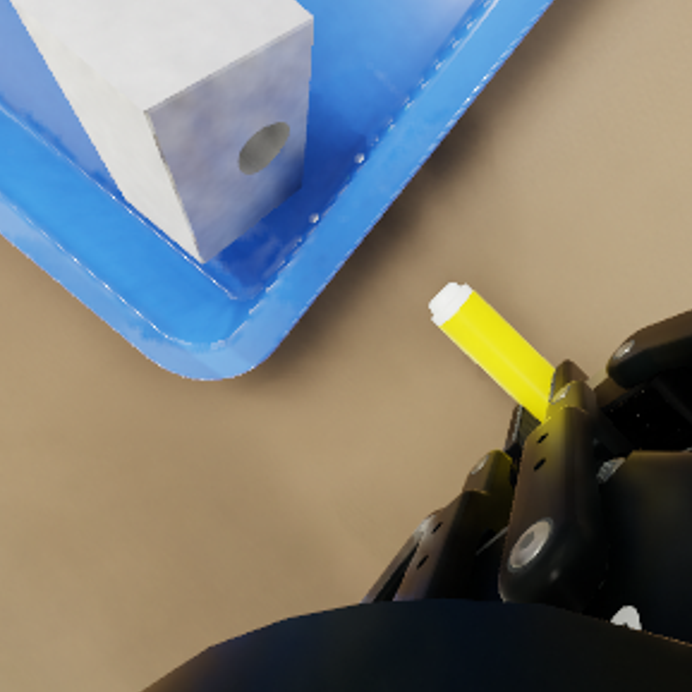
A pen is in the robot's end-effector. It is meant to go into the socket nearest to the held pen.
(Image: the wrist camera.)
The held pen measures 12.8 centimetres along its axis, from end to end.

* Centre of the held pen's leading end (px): [439, 293]
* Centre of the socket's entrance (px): [263, 148]
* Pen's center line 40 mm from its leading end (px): [532, 382]
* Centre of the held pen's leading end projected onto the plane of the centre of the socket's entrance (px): [267, 144]
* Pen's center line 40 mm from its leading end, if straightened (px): [537, 379]

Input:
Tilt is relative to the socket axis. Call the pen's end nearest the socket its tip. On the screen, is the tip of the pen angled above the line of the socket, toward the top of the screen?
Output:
Yes

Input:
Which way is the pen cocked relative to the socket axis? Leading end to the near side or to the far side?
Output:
Near side
